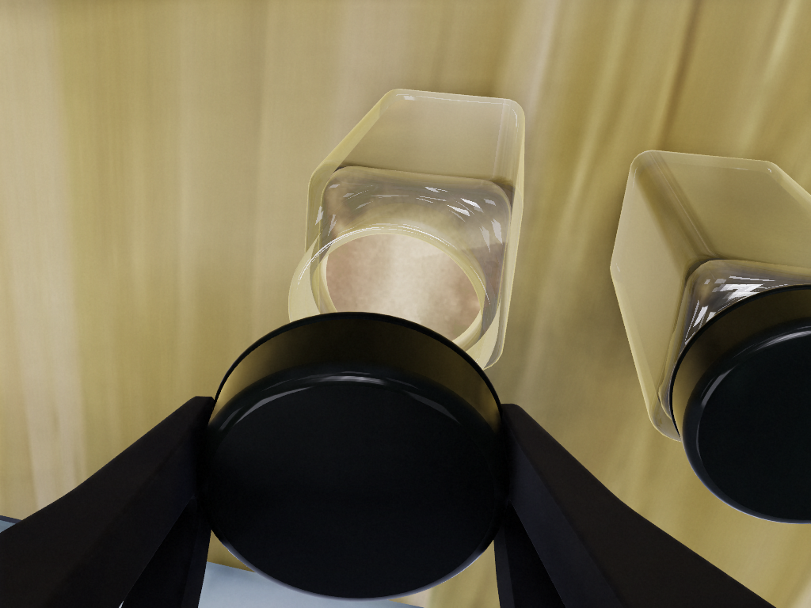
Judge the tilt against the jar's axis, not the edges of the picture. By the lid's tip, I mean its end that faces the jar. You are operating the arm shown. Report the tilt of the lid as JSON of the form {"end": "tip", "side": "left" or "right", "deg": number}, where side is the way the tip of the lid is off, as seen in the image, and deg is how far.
{"end": "tip", "side": "left", "deg": 7.7}

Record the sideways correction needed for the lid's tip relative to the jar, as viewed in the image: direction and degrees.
Right, 7.7°

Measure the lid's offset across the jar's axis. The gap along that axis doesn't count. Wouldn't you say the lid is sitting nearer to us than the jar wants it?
No

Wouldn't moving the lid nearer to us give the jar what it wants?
Yes

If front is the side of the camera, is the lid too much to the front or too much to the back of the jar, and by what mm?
Too much to the back, 6.7 mm.
